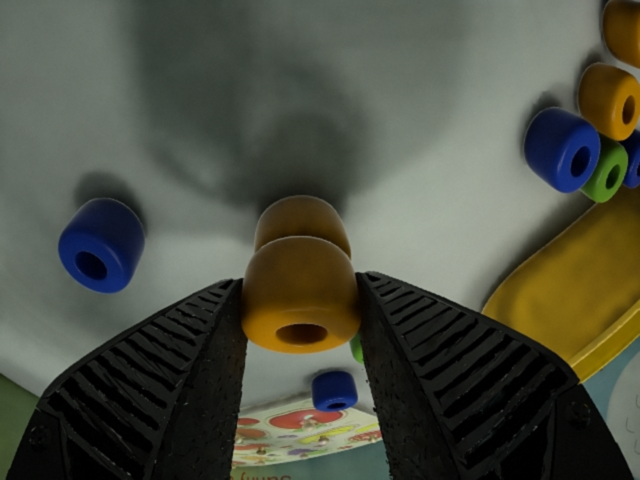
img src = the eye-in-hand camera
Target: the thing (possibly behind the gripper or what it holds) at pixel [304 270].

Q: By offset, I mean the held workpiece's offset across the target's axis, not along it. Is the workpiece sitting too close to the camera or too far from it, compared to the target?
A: Too close
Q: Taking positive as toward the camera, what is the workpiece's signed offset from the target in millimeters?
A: +3.3 mm
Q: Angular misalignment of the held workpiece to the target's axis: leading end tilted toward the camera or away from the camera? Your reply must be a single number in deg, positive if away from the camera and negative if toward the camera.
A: -7.7
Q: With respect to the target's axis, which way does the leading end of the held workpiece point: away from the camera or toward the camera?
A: Toward
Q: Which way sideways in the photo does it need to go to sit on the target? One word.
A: right
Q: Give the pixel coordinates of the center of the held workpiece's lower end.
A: (299, 268)
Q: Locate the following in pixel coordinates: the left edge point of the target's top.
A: (257, 275)
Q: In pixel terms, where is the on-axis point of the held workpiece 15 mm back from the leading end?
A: (301, 319)
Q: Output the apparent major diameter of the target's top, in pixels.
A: 94 px
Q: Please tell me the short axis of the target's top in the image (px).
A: 67 px
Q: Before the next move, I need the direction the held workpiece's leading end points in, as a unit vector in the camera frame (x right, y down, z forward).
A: [-0.07, -0.73, 0.68]
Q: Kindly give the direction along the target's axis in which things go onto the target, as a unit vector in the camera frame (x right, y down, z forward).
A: [-0.13, -0.62, 0.77]
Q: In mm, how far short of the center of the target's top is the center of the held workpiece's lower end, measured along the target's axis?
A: 2.4 mm
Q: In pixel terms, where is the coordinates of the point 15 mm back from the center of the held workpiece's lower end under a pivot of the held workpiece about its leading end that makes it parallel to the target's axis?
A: (304, 314)
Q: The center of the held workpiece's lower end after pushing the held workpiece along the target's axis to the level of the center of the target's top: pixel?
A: (298, 262)
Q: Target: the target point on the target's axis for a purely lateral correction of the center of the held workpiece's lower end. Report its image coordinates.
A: (305, 276)
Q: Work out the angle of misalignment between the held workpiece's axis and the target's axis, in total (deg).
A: 8.6°
